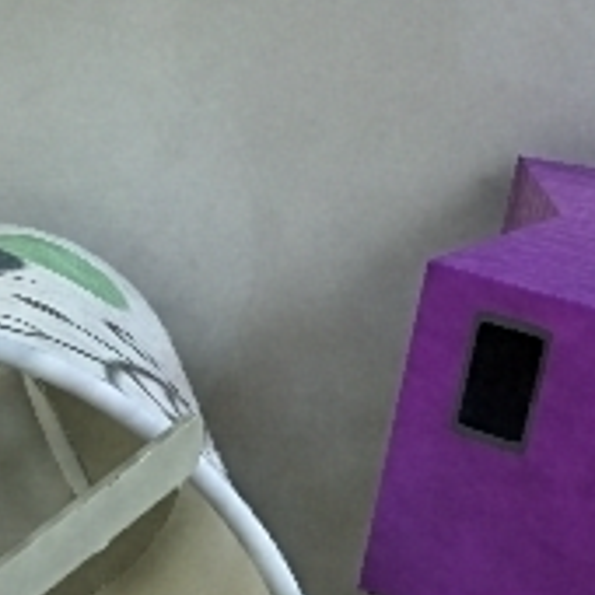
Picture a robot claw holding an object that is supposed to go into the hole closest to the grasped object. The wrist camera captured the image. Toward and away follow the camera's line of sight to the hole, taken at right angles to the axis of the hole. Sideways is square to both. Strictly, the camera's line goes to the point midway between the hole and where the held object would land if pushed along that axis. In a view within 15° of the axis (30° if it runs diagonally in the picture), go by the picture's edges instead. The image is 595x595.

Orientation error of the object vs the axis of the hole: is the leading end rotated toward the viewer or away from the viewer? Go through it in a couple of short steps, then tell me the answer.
Leading end at (197, 437)
30 mm back along its center line: (28, 570)
If it were straight, that would be at (21, 508)
The difference has a component of 22.8 px away from the viewer
At about 9.66 px/mm, that's 22.8 / 9.66 = 2.4 mm
Its back end leans asin(2.4 / 30) = 5° that way, so its leading end points toward the viewer
Final answer: toward
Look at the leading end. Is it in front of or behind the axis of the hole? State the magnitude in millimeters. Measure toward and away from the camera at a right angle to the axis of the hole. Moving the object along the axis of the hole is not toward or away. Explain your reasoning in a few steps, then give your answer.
Leading end at (197, 437), hole at (500, 382)
Gap along the axis ≈ 48.9 mm
Pushed straight in, it lands at (415, 348)
Its miss has a component of 61.2 px away from the viewer
Scale that way ≈ 8.7 px/mm
Offset = 61.2 / 8.7 = 7.0 mm
Final answer: 7.0 mm behind
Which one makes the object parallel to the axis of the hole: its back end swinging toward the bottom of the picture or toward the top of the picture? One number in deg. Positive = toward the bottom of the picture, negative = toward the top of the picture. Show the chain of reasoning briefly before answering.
Leading end at (197, 437)
30 mm back along its center line: (28, 570)
If it were straight, that would be at (21, 508)
The difference has a component of 59.7 px toward the bottom of the picture
At about 12.12 px/mm, that's 59.7 / 12.12 = 4.9 mm
Its back end leans asin(4.9 / 30) = 9° that way, so its leading end points toward the top of the picture
Final answer: -9
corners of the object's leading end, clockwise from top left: (193, 407), (205, 411), (201, 466), (189, 462)
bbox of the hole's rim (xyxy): [457, 319, 545, 444]
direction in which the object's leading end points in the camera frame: [0.63, -0.32, 0.71]
